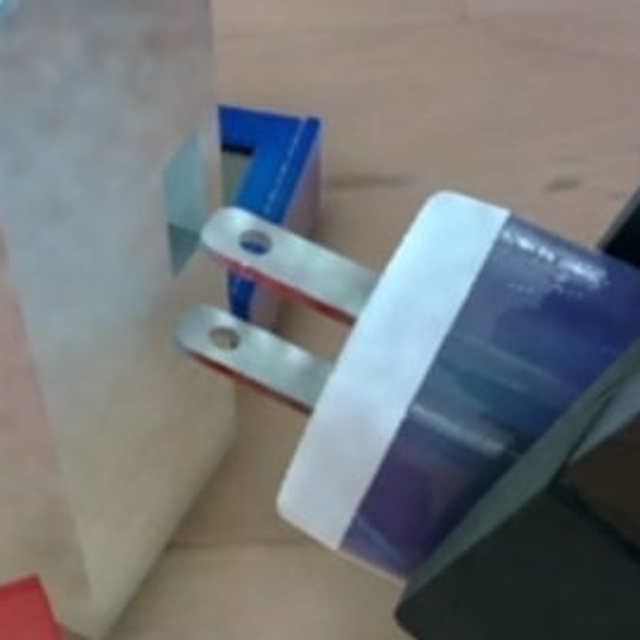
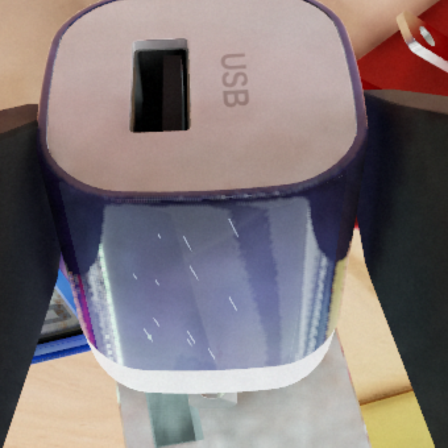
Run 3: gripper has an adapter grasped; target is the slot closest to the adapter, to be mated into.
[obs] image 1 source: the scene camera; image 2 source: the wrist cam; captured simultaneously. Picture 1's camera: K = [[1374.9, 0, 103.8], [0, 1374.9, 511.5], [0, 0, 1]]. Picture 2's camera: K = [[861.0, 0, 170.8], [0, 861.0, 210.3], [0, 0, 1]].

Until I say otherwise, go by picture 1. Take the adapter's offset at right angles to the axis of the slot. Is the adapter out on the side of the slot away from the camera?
No
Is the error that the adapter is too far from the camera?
No
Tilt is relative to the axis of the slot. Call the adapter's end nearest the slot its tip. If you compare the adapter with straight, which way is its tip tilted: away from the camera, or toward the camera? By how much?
Toward the camera, 11 degrees
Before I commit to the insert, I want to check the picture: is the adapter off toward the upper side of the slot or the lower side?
It's off toward the lower side in the picture.
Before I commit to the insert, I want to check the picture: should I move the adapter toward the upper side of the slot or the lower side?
Move it toward the upper side in the picture.
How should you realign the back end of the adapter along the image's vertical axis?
Tilt it up
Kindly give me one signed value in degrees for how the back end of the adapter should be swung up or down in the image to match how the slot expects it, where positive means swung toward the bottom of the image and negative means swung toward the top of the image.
-5°
